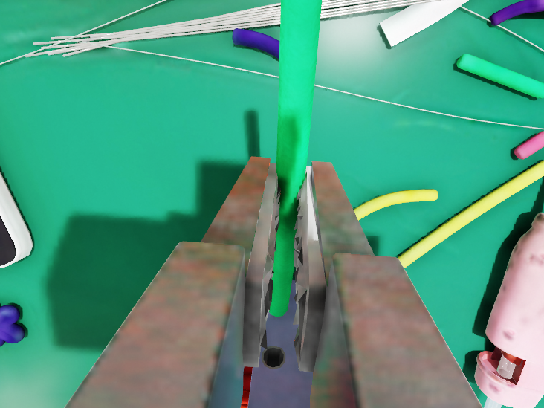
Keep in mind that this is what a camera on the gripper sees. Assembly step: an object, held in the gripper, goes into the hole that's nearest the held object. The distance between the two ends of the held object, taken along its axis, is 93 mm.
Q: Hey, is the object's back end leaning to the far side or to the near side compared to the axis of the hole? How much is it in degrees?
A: 0°
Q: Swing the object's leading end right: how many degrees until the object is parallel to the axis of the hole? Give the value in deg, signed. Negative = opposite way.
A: -1
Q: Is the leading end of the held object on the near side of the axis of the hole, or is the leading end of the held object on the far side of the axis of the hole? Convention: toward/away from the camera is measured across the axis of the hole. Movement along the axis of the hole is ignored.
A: near side
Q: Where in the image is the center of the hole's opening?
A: (273, 356)
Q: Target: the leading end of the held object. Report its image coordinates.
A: (277, 309)
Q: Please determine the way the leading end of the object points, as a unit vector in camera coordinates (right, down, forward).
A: [-0.06, 0.80, 0.59]
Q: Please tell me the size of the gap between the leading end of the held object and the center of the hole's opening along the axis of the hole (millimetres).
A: 34.5
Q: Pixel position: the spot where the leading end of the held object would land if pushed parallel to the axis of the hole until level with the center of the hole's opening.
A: (272, 362)
